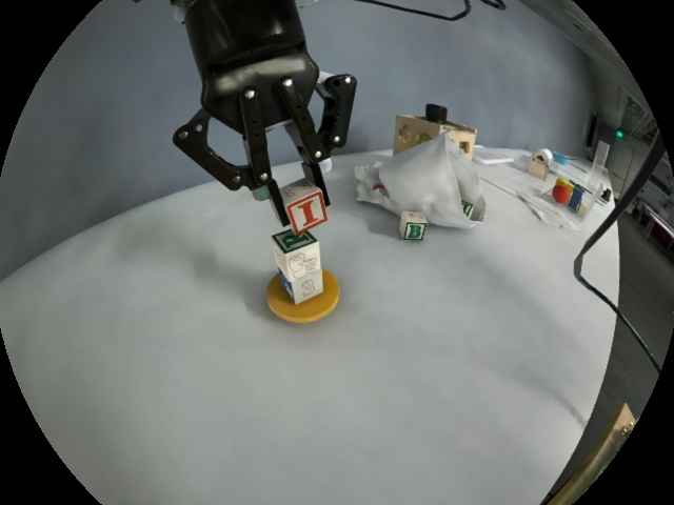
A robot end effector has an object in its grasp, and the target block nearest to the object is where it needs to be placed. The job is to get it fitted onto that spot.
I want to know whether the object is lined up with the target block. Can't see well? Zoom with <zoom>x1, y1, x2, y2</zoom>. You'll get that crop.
<zoom>230, 180, 360, 310</zoom>
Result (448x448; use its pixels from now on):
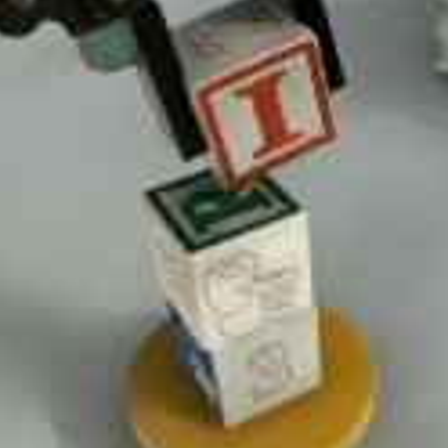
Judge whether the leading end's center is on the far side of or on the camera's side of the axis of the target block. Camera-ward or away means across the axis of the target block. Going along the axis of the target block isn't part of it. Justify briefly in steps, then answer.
Leading end at [259, 136], target block at [221, 199]
Gap along the axis ≈ 5.4 mm
Pushed straight on, it lands at [260, 154]
Its miss has a component of 40.8 px away from the camera
Scale that way ≈ 2.24 px/mm
Offset = 40.8 / 2.24 = 18.2 mm
So: far side
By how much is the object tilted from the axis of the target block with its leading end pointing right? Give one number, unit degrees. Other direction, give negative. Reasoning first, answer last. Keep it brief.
Leading end at [259, 136]
30 mm back along its center line: [229, 34]
If it were straight, that would be at [250, 25]
The difference has a component of 22.0 px left
At about 4.35 px/mm, that's 22.0 / 4.35 = 5.1 mm
Its top leans asin(5.1 / 30) = 10° that way, so its leading end points right
So: 10
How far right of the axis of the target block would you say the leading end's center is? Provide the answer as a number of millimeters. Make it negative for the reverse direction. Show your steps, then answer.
Leading end at [259, 136], target block at [221, 199]
Gap along the axis ≈ 5.4 mm
Pushed straight on, it lands at [260, 154]
Its miss has a component of 44.1 px right
Scale that way ≈ 4.09 px/mm
Offset = 44.1 / 4.09 = 10.8 mm
So: 10.8
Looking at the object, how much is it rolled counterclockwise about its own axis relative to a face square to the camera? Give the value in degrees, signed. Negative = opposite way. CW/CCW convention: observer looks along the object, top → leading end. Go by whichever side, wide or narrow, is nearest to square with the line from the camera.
15
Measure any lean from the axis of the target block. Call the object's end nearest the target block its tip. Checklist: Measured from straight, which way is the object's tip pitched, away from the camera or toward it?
The tip is pitched 6° away from the camera.
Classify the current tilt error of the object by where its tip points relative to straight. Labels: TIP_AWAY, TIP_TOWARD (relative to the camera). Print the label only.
TIP_AWAY
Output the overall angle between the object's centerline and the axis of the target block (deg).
11 deg
